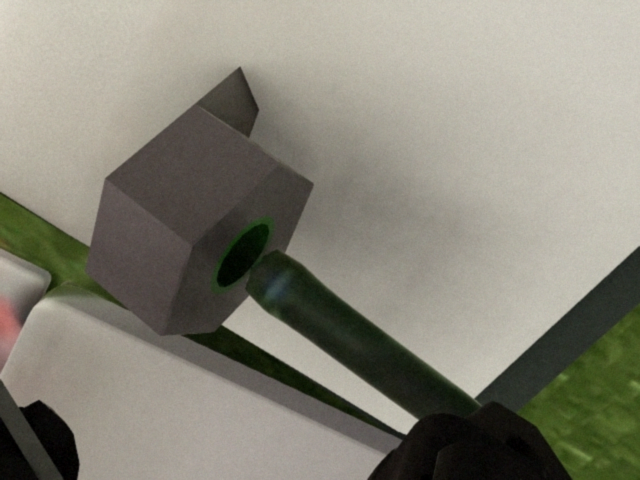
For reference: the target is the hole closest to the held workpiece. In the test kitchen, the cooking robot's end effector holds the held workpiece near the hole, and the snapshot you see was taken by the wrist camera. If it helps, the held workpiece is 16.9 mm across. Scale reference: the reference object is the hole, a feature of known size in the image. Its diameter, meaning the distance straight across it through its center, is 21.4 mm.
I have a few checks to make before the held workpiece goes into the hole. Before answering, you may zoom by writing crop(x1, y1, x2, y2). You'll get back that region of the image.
crop(170, 200, 400, 430)
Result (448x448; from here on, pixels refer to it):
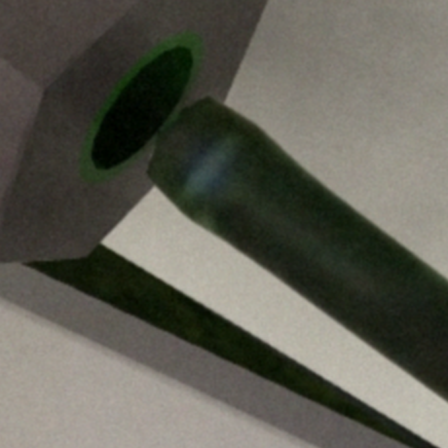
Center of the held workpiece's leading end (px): (171, 131)
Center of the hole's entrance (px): (143, 108)
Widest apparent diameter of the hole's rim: 152 px
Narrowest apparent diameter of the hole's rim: 53 px
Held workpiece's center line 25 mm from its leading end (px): (302, 231)
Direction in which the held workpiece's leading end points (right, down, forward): [-0.78, -0.56, 0.27]
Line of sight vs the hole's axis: 69 degrees
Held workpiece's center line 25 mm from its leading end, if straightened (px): (301, 231)
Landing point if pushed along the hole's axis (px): (157, 121)
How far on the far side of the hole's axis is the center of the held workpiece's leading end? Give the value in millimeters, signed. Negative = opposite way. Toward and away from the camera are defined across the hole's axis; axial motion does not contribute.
7.9
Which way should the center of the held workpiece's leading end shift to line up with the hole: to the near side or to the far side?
Near side
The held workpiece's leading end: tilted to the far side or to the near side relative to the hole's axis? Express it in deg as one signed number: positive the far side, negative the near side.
-1
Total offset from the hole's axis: 7.9 mm
